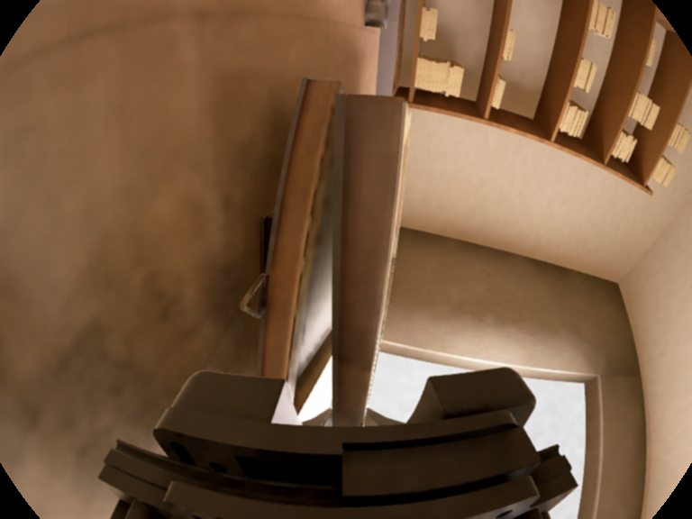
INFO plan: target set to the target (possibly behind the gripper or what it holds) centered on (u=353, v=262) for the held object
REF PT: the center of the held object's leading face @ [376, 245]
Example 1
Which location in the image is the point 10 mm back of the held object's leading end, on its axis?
[390, 247]

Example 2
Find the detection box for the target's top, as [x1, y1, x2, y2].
[279, 76, 385, 458]

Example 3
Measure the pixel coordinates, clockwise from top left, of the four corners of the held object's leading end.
[335, 93], [397, 111], [382, 269], [332, 458]

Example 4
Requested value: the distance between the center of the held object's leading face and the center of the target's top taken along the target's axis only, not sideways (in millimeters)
14.2

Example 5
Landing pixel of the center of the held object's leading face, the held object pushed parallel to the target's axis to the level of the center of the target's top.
[355, 240]

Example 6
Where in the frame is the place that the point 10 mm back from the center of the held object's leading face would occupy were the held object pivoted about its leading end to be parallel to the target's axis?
[390, 248]

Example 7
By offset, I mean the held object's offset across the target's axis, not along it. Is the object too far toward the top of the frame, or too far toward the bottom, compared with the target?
Too far toward the top

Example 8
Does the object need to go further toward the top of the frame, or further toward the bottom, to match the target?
Further toward the bottom

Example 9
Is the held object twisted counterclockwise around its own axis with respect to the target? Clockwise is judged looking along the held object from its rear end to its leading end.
Yes

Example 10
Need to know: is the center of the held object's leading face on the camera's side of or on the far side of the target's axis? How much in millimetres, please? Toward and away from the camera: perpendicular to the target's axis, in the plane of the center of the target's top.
Unclear from this view: probably between 27.0 mm to the camera's side and 6.0 mm to the camera's side. A closer look or another angle would help.

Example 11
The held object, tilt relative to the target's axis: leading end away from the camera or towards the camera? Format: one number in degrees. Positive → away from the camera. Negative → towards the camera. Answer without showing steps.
0.4

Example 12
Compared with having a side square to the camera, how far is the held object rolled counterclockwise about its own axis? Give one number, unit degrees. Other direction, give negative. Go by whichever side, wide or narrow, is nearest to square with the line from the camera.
27.2

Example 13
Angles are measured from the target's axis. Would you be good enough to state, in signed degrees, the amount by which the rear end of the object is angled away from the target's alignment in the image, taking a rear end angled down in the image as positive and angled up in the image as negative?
-4.1°

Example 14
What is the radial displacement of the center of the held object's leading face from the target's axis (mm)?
19.6
